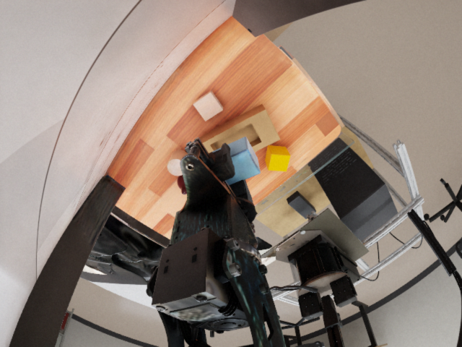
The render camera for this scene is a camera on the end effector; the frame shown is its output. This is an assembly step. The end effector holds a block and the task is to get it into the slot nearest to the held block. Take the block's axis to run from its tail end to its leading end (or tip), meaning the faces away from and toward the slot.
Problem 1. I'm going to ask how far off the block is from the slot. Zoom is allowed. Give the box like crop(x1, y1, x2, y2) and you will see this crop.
crop(160, 70, 300, 210)
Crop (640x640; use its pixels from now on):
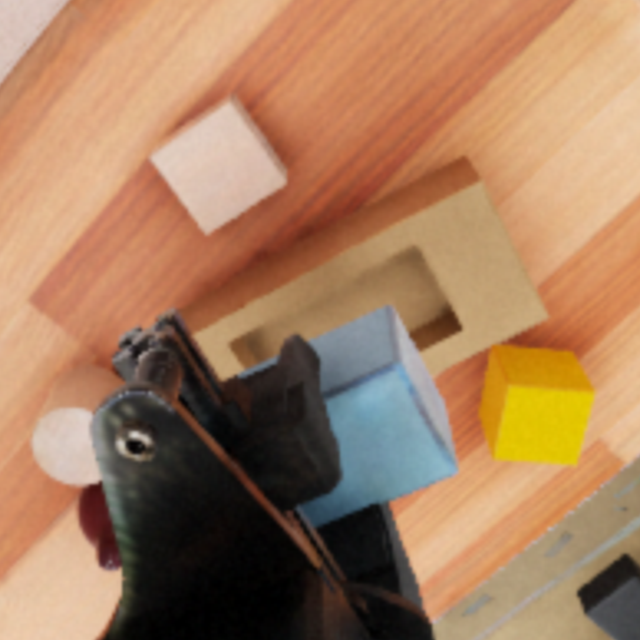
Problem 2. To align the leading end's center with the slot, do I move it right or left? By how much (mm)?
14 mm right
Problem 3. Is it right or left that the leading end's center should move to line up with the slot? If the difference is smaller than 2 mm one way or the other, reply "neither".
Right
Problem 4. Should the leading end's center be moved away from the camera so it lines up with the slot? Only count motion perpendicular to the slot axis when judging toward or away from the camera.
Yes
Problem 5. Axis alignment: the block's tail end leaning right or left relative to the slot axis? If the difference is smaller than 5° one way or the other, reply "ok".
ok
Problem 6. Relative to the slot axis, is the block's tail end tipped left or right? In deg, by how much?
2° left
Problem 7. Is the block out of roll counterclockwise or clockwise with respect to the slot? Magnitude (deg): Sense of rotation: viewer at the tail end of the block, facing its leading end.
2° clockwise
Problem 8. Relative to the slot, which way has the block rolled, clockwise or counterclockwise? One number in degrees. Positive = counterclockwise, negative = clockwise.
-2
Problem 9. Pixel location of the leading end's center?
(296, 409)
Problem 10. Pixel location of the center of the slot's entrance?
(345, 336)
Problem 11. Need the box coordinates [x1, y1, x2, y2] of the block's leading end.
[148, 299, 446, 506]
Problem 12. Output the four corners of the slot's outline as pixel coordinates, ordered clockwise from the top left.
(226, 343), (417, 242), (464, 330), (280, 423)
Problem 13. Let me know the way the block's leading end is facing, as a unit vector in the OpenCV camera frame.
[0.00, -0.55, 0.84]
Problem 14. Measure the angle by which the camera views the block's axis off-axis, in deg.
29
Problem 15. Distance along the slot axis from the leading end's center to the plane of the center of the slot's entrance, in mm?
74 mm
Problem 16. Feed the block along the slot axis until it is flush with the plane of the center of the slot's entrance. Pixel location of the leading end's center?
(295, 286)
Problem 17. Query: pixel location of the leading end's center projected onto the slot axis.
(361, 469)
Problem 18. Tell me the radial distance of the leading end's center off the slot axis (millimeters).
22
